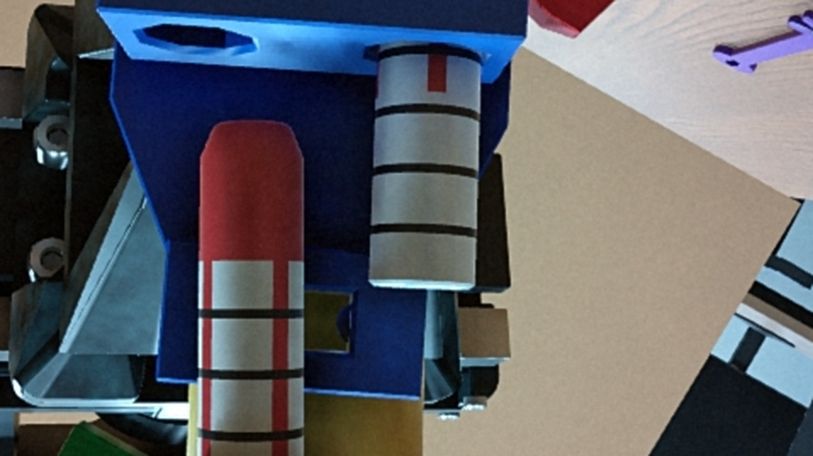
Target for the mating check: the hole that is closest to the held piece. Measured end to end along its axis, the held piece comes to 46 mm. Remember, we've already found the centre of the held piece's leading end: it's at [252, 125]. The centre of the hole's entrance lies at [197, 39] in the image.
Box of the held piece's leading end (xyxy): [207, 118, 296, 131]
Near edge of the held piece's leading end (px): [254, 118]
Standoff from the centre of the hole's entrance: 7 mm
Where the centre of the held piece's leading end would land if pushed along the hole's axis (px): [257, 44]

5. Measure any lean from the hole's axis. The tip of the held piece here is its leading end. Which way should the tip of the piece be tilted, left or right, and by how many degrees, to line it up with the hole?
Right, 3 degrees

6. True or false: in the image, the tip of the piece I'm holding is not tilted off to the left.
False

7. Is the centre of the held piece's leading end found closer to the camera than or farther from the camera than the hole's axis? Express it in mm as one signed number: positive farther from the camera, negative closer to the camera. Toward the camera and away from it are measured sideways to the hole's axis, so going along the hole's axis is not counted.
0

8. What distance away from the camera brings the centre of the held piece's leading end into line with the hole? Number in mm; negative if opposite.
0
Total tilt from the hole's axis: 3 degrees
